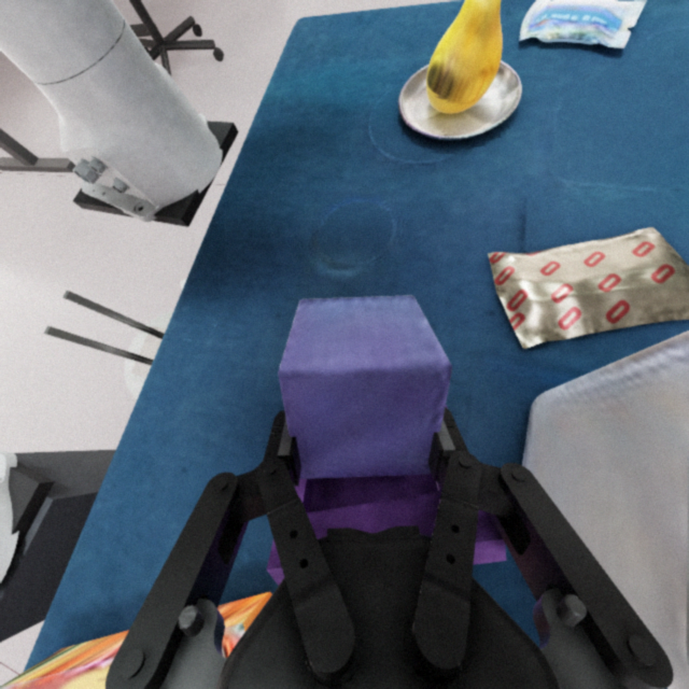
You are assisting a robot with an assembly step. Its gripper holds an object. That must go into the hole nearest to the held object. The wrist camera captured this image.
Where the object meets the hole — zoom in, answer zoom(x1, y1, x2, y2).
zoom(180, 310, 500, 630)
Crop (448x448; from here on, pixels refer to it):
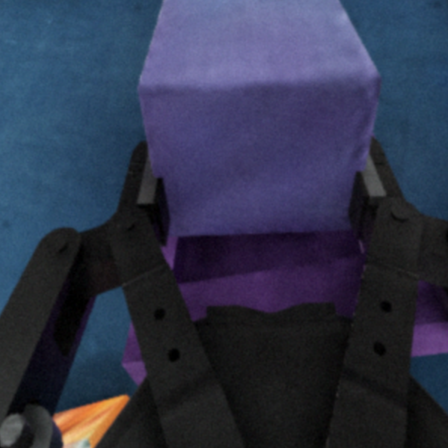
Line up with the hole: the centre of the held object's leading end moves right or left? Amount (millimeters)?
1.4 mm left
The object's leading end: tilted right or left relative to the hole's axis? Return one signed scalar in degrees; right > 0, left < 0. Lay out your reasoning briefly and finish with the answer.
Leading end at [252, 160]
50 mm back along its center line: [251, 67]
If it were straight, that would be at [220, 65]
The difference has a component of 29.0 px right
At about 2.61 px/mm, that's 29.0 / 2.61 = 11.1 mm
Its rear end leans asin(11.1 / 50) = 13° that way, so its leading end points left
So: -13
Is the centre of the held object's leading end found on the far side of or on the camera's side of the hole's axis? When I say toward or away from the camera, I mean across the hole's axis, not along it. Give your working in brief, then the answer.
Leading end at [252, 160], hole at [259, 191]
Gap along the axis ≈ 13.5 mm
Pushed straight in, it lands at [260, 182]
Its miss has a component of 8.2 px away from the camera
Scale that way ≈ 1.65 px/mm
Offset = 8.2 / 1.65 = 5.0 mm
So: far side
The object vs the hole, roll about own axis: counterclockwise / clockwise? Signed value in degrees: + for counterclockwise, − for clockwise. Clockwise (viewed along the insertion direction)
1
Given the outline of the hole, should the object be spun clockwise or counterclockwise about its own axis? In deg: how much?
1° clockwise
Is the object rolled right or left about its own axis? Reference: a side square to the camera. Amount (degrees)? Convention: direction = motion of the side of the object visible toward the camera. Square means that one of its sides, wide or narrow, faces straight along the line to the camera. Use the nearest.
3° right
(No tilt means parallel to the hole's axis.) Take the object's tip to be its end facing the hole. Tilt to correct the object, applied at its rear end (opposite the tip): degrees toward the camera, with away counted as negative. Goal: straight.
-8°
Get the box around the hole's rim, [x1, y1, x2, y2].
[169, 122, 364, 285]
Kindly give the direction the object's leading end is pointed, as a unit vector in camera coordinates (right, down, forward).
[0.03, 0.85, 0.53]
